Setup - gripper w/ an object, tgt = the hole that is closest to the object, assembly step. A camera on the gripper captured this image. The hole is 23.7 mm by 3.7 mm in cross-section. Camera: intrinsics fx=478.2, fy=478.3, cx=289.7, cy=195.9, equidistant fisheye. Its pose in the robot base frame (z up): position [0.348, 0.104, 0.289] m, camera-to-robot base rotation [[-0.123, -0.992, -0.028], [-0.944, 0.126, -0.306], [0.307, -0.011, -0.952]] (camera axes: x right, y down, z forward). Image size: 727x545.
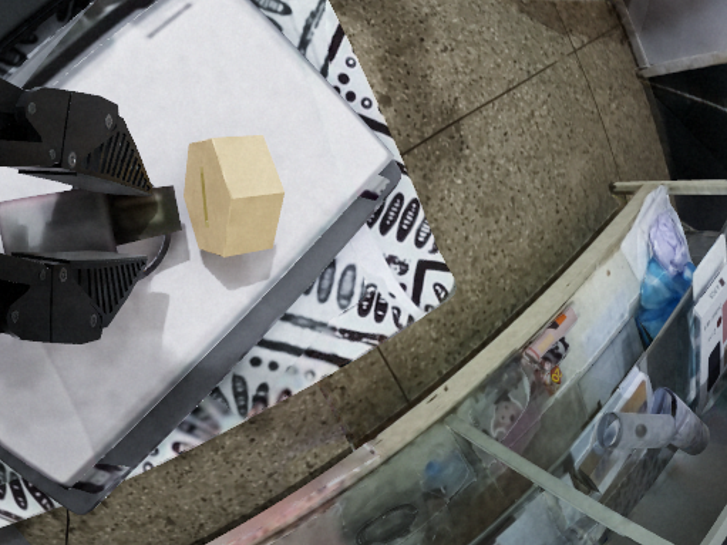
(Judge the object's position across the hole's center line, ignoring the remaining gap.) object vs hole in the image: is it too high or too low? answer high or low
low

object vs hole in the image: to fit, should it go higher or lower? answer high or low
high

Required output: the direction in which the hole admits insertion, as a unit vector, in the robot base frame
[-0.01, -0.97, -0.24]

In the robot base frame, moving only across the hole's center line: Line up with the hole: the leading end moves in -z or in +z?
+z

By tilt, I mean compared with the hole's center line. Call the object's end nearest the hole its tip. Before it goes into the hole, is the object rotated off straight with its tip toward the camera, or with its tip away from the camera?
It's rotated with its tip away from the camera.

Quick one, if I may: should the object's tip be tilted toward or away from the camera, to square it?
Toward

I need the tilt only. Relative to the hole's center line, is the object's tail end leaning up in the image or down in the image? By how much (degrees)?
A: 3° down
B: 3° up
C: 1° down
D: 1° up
A

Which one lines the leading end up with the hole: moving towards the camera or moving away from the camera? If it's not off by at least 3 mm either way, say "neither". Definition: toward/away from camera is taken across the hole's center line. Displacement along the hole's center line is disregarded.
towards

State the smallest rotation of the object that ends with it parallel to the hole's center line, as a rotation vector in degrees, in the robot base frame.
[-7, 1, -3]

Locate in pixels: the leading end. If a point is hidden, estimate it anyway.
(177, 207)

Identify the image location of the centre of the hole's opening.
(204, 197)

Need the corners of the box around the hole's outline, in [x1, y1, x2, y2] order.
[200, 172, 207, 221]

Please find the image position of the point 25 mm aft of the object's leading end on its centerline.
(130, 216)

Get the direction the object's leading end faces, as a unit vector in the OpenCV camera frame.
[0.77, -0.16, 0.62]

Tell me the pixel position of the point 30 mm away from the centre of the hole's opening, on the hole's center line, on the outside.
(144, 204)

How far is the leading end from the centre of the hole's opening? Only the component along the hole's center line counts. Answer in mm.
12 mm

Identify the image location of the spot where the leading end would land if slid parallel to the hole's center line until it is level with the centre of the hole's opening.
(201, 204)

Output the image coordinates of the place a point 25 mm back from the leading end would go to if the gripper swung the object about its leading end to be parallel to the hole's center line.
(128, 213)
